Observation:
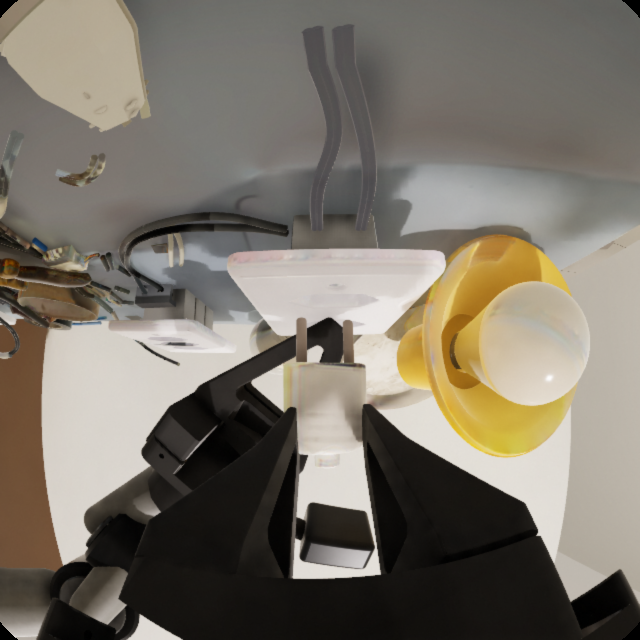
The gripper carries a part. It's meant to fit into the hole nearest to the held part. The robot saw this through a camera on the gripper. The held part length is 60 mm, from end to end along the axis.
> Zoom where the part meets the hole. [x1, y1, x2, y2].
[210, 190, 530, 510]
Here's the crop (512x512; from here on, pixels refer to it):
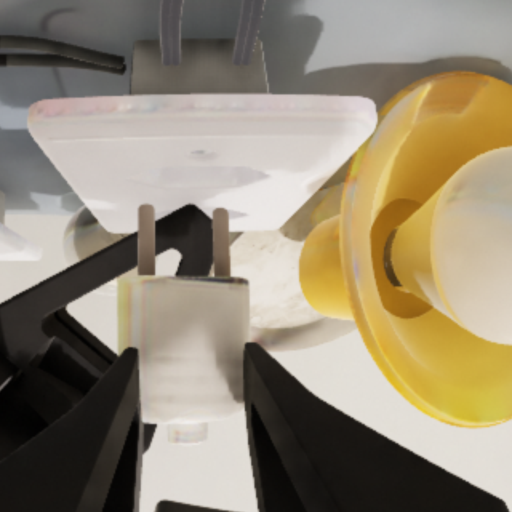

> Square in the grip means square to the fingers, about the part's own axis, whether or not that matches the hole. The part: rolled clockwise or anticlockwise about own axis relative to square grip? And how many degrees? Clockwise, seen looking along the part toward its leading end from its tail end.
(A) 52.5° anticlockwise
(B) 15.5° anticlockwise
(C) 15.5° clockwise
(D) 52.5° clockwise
C

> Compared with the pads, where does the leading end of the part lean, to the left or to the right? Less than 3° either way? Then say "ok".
ok

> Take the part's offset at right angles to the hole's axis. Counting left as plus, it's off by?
5 mm

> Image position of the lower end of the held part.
(184, 206)

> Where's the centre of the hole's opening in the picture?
(200, 178)

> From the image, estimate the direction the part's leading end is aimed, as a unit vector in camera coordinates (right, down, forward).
[-0.01, -0.97, 0.24]

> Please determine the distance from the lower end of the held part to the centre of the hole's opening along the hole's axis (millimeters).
8

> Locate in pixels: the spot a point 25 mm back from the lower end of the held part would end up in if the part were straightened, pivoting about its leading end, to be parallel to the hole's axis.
(185, 303)

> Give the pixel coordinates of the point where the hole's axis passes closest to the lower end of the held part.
(201, 208)

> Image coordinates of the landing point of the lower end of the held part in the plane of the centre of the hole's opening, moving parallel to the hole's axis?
(183, 175)

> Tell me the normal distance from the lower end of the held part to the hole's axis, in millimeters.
6
